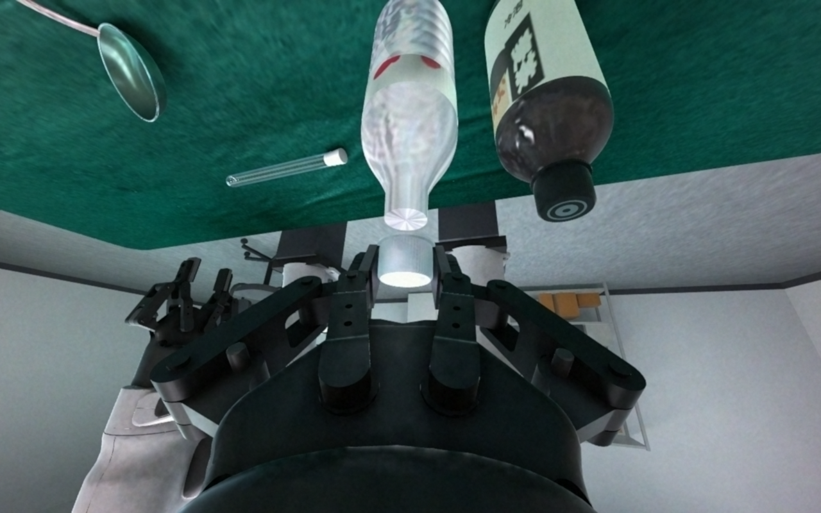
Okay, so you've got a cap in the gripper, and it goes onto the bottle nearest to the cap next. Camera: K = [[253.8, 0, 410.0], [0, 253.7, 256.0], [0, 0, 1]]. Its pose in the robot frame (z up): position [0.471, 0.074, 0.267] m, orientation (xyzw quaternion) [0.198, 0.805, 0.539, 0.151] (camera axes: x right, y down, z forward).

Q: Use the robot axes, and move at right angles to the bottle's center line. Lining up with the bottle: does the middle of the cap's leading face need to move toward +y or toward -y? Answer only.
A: -y

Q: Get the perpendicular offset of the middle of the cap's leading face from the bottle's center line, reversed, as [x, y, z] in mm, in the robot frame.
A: [-2.0, -5.1, 0.0]

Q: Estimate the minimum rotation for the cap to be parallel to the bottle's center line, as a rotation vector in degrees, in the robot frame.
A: [0, 1, 0]

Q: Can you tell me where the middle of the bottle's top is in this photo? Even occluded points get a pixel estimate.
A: (405, 220)

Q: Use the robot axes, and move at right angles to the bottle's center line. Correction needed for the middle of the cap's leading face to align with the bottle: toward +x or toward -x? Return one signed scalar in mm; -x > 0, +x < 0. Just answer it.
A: 2.0

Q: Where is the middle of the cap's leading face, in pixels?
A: (406, 245)

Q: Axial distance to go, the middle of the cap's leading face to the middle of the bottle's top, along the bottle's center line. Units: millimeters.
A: 14.0 mm

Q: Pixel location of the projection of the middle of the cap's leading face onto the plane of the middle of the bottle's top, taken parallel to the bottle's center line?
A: (407, 224)

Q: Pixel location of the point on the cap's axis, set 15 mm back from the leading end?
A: (405, 268)

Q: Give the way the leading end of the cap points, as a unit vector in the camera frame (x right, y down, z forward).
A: [0.02, -0.92, 0.38]

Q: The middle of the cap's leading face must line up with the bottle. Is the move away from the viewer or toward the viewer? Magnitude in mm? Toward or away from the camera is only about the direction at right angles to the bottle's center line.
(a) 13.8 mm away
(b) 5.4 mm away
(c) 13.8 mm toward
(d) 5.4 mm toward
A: d

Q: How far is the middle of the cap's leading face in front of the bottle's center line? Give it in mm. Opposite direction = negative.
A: -5.4

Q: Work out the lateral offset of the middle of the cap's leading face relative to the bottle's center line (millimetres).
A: 5.5 mm
